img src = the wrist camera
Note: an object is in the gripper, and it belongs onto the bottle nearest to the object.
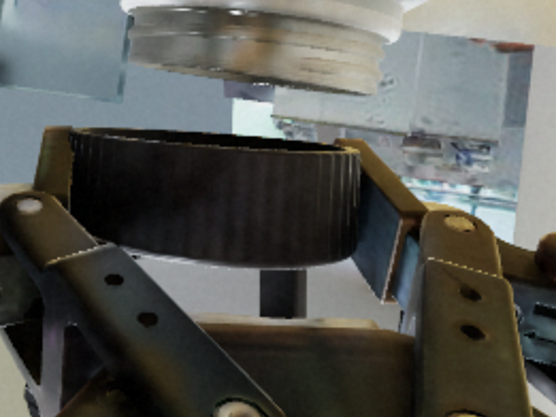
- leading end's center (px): (209,137)
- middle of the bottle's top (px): (246,79)
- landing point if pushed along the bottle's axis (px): (217,75)

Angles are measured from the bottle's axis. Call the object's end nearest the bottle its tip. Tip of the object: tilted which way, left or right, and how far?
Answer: 4° to the left

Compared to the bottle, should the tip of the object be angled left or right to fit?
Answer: Right.
